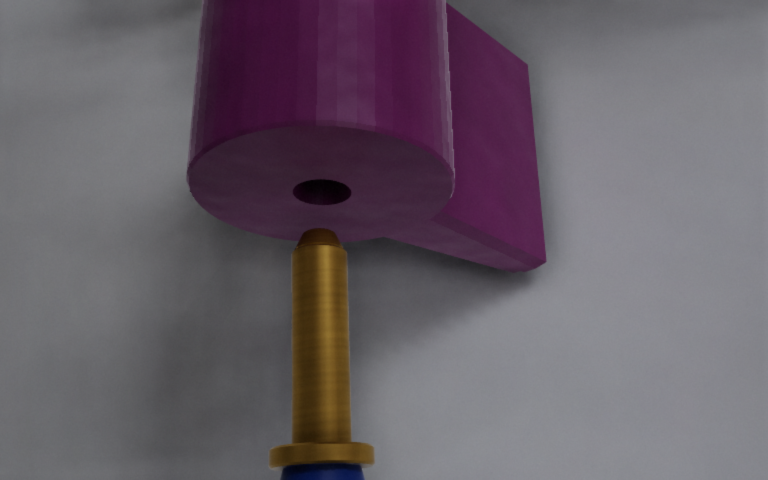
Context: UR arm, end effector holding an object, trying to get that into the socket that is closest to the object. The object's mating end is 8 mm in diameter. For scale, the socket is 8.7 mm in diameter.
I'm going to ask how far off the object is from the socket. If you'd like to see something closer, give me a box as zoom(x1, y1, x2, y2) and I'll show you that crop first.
zoom(140, 90, 490, 440)
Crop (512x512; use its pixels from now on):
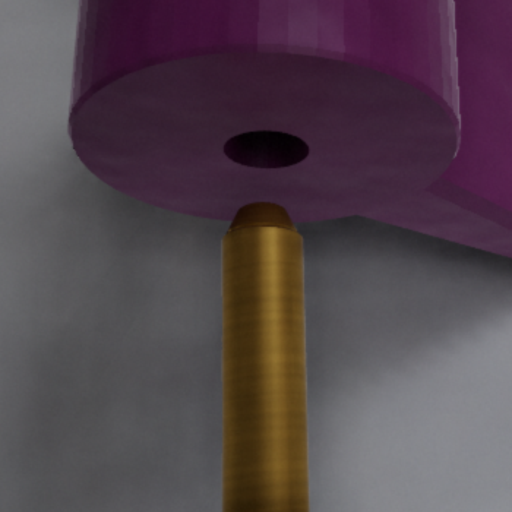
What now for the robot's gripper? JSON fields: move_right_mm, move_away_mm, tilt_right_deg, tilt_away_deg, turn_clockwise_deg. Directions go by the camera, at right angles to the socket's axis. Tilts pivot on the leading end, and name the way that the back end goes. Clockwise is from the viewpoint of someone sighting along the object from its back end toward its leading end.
{"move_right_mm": 0.3, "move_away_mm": -0.2, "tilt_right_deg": -2, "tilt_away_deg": -3, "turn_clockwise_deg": 0}
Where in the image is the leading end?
(262, 208)
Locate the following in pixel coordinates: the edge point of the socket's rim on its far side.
(266, 168)
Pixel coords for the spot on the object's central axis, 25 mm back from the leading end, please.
(265, 462)
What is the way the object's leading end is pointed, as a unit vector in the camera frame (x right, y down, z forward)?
[-0.04, -0.94, 0.34]
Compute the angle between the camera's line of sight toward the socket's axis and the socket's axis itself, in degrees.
64°
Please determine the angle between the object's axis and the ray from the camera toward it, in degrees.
70°
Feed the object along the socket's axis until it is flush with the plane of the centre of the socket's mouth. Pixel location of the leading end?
(263, 150)
